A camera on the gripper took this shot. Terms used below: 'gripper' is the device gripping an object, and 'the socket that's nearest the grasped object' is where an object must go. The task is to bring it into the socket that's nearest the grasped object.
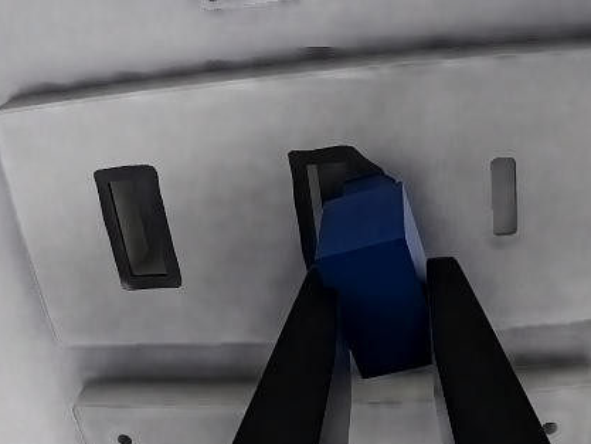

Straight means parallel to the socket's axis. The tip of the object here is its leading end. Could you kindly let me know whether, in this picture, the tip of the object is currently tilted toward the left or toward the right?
The tip is tilted toward the left.
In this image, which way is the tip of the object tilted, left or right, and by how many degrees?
Left, 2 degrees
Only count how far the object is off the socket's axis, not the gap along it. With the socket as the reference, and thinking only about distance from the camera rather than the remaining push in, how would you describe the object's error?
Closer to the camera than the target
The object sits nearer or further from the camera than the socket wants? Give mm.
Nearer, 1.2 mm.
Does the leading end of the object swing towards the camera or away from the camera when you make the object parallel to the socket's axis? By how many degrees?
3° away
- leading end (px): (383, 218)
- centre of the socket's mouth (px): (341, 214)
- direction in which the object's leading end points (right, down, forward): [0.07, -0.43, 0.90]
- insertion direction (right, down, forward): [0.10, -0.38, 0.92]
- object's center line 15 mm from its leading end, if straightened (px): (380, 262)
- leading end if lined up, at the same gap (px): (340, 220)
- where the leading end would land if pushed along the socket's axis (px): (383, 212)
